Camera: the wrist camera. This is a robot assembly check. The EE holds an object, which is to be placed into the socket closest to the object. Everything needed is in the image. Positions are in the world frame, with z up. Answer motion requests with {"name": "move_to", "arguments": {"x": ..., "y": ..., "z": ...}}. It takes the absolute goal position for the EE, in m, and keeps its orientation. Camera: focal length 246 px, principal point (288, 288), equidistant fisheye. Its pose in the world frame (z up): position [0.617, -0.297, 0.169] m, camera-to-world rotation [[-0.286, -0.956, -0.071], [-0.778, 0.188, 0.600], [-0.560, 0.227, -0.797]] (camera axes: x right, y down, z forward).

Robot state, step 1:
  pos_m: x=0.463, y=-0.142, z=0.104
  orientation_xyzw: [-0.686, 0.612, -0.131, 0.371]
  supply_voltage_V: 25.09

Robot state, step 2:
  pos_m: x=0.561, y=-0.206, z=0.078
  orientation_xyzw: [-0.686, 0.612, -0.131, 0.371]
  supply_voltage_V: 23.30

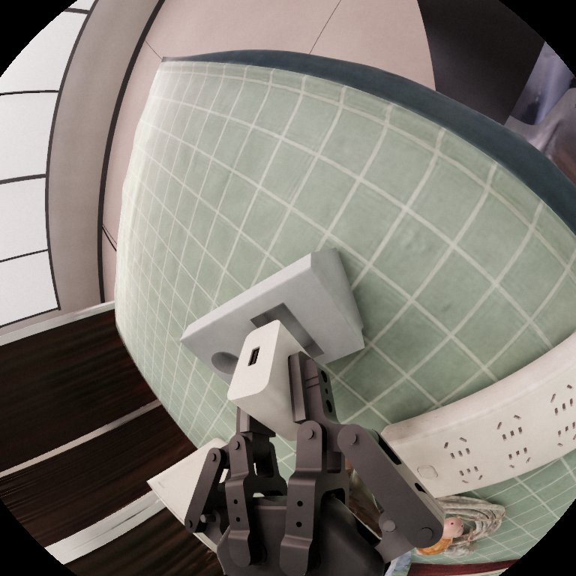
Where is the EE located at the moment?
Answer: x=0.561, y=-0.206, z=0.078
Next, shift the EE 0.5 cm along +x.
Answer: {"name": "move_to", "arguments": {"x": 0.566, "y": -0.206, "z": 0.078}}
